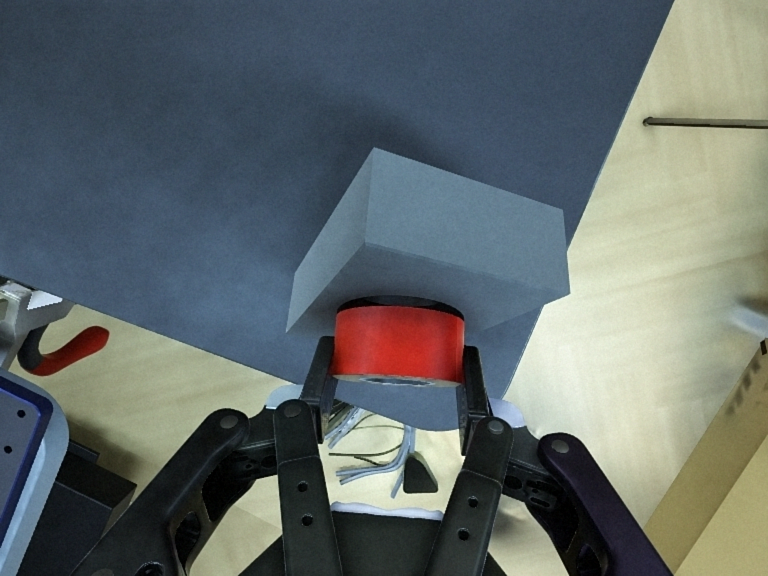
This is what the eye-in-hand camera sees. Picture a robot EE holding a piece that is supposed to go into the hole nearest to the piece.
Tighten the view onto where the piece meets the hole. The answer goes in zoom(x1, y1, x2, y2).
zoom(270, 200, 530, 460)
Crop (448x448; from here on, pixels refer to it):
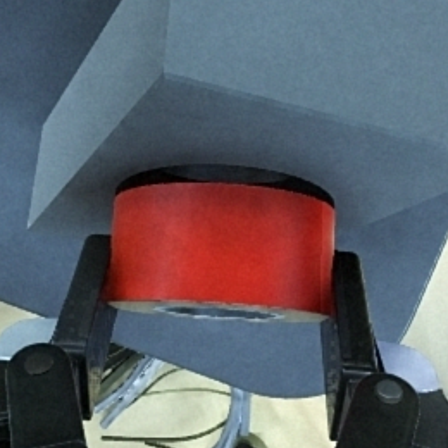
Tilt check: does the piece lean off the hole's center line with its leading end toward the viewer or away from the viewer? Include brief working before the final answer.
If it were straight, the piece would be seen about 72° from end-on
It's seen about 78° from end-on
Its tail end leans 78 - 72 = 6° away from the viewer, so its leading end points toward the viewer
So: toward
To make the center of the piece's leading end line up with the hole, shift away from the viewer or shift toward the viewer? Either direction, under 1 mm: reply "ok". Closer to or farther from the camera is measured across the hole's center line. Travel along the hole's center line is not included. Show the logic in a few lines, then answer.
Leading end at (224, 207), hole at (224, 203)
Gap along the axis ≈ 2.7 mm
Pushed straight in, it lands at (224, 196)
Its miss has a component of 6.8 px toward the viewer
Scale that way ≈ 1.31 px/mm
Offset = 6.8 / 1.31 = 5.2 mm
So: away
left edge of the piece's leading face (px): (115, 201)
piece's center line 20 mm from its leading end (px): (219, 293)
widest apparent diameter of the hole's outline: 220 px
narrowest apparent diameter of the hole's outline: 69 px
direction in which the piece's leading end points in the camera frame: [0.06, -0.96, 0.27]
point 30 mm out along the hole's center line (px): (216, 328)
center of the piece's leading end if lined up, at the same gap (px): (223, 214)
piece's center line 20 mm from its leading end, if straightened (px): (219, 291)
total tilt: 6 deg
